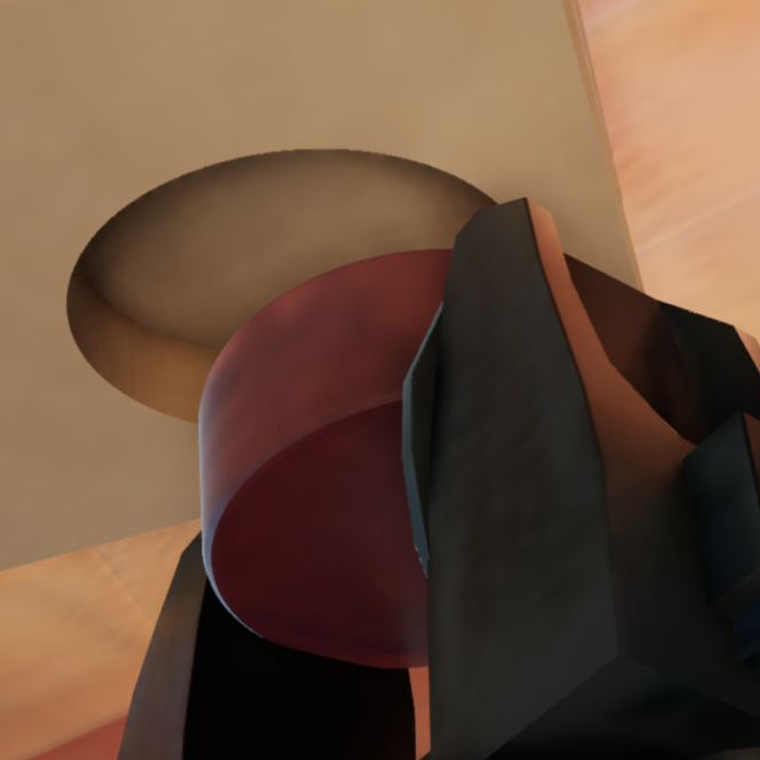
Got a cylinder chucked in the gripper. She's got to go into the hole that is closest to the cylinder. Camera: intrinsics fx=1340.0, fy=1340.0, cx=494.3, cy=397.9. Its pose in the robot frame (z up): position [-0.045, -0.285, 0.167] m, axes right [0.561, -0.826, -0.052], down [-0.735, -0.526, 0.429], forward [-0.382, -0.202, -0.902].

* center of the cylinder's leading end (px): (419, 406)
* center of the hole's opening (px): (308, 310)
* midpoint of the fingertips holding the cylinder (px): (438, 448)
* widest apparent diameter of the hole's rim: 469 px
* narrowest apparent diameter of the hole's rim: 282 px
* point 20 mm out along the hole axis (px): (328, 499)
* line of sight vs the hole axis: 53°
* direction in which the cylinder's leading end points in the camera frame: [-0.17, -0.74, 0.66]
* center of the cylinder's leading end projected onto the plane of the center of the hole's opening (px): (409, 339)

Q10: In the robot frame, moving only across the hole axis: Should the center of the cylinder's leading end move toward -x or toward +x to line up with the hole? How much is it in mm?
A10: -x, 1 mm

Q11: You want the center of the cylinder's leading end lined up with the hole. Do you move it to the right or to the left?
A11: left

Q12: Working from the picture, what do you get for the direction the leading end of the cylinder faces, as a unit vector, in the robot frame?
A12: [0.20, 0.39, -0.90]

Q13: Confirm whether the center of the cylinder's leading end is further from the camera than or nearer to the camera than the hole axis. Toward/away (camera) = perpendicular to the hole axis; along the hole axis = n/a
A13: further

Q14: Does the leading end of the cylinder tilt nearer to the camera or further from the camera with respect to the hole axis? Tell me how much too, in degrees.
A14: further, 9°

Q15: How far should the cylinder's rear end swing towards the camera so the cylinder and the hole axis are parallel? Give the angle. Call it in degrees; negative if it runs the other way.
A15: -9

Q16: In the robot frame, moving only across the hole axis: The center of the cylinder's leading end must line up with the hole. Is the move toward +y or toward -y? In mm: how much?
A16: +y, 10 mm

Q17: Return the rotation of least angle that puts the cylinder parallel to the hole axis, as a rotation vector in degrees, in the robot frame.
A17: [5, -7, -2]
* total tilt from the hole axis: 9°
